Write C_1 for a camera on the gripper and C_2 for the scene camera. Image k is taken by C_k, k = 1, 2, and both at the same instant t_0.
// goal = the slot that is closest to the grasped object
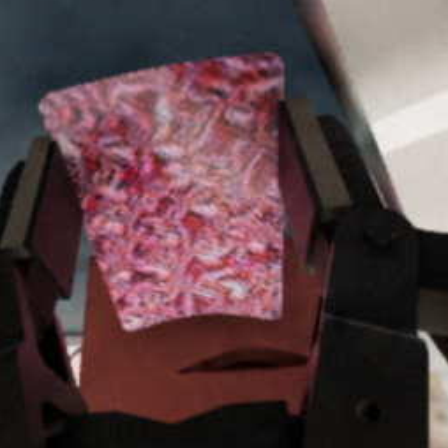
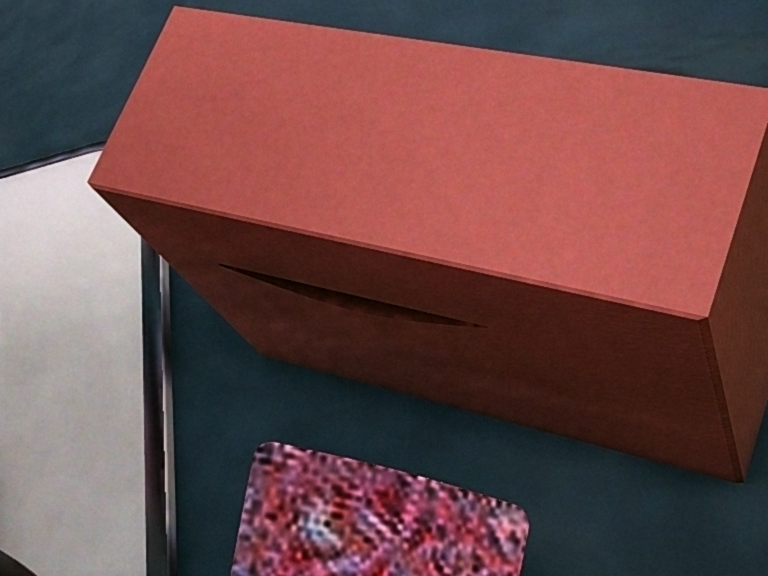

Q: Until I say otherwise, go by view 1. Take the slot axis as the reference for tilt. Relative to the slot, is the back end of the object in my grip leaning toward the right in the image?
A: No

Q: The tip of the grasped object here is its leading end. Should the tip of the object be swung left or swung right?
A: It should be swung left.

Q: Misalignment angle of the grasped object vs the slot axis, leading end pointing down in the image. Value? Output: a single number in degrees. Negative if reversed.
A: 20.3

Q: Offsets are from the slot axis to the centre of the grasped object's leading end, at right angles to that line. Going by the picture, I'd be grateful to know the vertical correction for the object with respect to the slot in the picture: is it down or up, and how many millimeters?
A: Down, 7.4 mm

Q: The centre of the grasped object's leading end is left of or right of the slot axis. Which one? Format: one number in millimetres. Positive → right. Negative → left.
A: -17.2

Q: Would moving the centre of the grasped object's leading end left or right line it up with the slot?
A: right
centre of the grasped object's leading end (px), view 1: [201, 320]
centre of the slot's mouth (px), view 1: [249, 358]
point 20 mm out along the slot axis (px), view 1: [251, 344]
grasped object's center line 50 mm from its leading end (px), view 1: [180, 207]
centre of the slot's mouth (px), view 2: [352, 302]
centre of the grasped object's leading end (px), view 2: [394, 471]
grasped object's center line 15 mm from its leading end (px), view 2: [378, 551]
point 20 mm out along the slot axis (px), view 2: [314, 398]
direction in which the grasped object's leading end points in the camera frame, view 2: [0.19, -0.98, 0.01]
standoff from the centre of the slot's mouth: 27.2 mm
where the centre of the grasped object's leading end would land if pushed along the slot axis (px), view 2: [444, 338]
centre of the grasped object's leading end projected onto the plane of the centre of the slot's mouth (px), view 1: [205, 341]

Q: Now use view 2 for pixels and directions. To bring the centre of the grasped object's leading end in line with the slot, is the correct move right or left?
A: left

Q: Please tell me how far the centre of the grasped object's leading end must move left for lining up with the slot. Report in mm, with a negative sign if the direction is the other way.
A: 18.7
